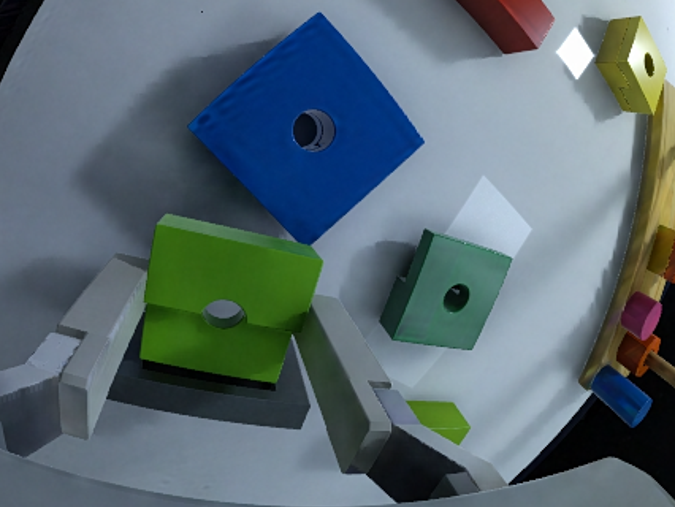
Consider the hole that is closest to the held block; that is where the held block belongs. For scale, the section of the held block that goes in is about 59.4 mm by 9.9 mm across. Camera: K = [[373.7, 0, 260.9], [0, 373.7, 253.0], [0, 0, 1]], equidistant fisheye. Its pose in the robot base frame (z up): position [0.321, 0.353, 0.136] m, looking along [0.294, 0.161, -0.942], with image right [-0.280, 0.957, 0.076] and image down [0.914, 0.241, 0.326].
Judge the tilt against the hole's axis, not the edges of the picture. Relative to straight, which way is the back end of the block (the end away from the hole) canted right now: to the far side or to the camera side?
Far side

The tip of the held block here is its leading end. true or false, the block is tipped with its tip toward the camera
true

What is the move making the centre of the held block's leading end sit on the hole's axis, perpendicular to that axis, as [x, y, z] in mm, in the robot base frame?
[0.0, 0.4, 0.1]

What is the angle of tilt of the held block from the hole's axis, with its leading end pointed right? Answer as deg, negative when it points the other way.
-1

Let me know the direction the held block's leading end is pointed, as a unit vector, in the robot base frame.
[1.00, 0.03, 0.05]

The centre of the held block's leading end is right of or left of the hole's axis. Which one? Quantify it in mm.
left, 0.4 mm

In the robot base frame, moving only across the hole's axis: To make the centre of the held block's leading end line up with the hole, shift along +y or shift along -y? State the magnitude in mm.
+y, 0.4 mm

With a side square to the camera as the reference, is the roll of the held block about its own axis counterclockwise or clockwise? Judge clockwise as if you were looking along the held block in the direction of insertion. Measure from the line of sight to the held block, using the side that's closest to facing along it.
counterclockwise

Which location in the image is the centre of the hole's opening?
[208, 373]

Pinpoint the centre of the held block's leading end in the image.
[209, 366]

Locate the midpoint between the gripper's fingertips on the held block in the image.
[224, 295]

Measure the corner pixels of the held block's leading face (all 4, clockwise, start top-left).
[143, 346], [274, 370], [276, 383], [139, 358]

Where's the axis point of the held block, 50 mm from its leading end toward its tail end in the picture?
[234, 257]

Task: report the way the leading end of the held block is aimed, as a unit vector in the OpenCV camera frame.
[-0.24, 0.94, 0.25]

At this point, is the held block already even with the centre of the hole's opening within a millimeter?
no

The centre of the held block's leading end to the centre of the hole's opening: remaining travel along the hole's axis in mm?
4.2 mm

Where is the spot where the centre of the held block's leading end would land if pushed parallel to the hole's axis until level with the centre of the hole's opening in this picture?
[207, 373]
